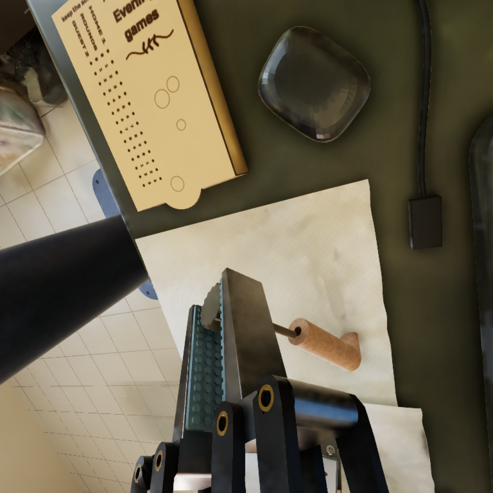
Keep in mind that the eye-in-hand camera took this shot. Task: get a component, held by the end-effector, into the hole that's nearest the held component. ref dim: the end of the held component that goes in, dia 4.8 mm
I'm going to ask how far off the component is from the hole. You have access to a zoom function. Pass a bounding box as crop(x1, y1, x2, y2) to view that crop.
crop(230, 290, 330, 390)
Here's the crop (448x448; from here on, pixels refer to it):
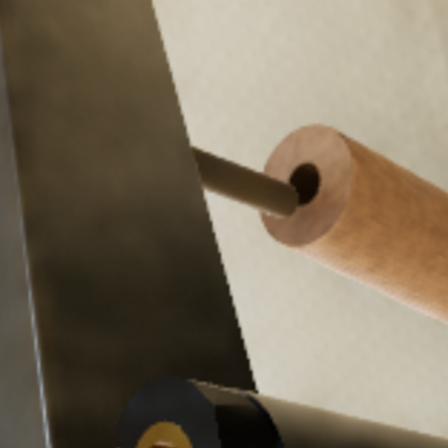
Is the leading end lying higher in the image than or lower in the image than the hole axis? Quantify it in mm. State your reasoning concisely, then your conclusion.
Leading end at (287, 202), hole at (303, 183)
Gap along the axis ≈ 2.2 mm
Pushed straight in, it lands at (298, 207)
Its miss has a component of 23.5 px down in the image
Scale that way ≈ 7.27 px/mm
Offset = 23.5 / 7.27 = 3.2 mm
=> 3.2 mm lower
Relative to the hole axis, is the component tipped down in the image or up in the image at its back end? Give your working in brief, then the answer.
Leading end at (287, 202)
10 mm back along its center line: (234, 181)
If it were straight, that would be at (237, 177)
The difference has a component of 5.9 px down in the image
At about 7.56 px/mm, that's 5.9 / 7.56 = 0.8 mm
Its back end leans asin(0.8 / 10) = 5° that way, so its leading end points up in the image
=> down
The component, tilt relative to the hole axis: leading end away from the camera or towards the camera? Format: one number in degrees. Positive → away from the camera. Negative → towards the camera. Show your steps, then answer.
If it were straight, the component would be seen about 46° from end-on
It's seen about 49° from end-on
Its back end leans 49 - 46 = 3° away from the camera, so its leading end points towards the camera
=> -3
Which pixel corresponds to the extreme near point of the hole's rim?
(317, 190)
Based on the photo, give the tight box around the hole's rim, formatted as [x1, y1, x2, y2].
[287, 163, 319, 204]
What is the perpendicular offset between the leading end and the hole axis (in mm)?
3.3
